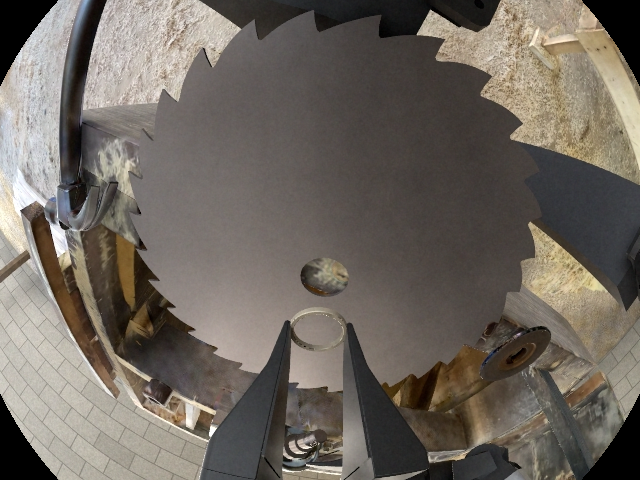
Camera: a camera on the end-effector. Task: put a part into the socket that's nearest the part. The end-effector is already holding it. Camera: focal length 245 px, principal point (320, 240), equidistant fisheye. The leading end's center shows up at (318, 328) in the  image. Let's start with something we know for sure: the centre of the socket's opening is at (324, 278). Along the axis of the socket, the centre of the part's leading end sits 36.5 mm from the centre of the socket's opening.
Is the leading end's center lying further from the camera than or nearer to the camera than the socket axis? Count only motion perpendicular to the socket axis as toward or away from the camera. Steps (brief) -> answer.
Leading end at (318, 328), socket at (324, 278)
Gap along the axis ≈ 36.5 mm
Pushed straight in, it lands at (324, 286)
Its miss has a component of 7.7 px further from the camera
Scale that way ≈ 1.24 px/mm
Offset = 7.7 / 1.24 = 6.2 mm
Answer: Further
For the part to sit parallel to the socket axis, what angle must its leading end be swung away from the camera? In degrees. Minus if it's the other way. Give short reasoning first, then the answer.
If it were straight, the part would be seen about 49° from end-on
It's seen about 44° from end-on
Its tail end leans 49 - 44 = 5° nearer to the camera, so its leading end points further from the camera
Answer: -5
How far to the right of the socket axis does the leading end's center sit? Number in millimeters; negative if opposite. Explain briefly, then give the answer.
Leading end at (318, 328), socket at (324, 278)
Gap along the axis ≈ 36.5 mm
Pushed straight in, it lands at (324, 286)
Its miss has a component of 1.1 px to the right
Scale that way ≈ 1.58 px/mm
Offset = 1.1 / 1.58 = 0.7 mm
Answer: 0.7
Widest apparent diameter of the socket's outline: 49 px
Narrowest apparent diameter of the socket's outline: 39 px
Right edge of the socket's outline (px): (348, 281)
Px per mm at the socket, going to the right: 1.6
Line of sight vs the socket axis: 37 degrees
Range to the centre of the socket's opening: 15.4 cm
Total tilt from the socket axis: 7 degrees
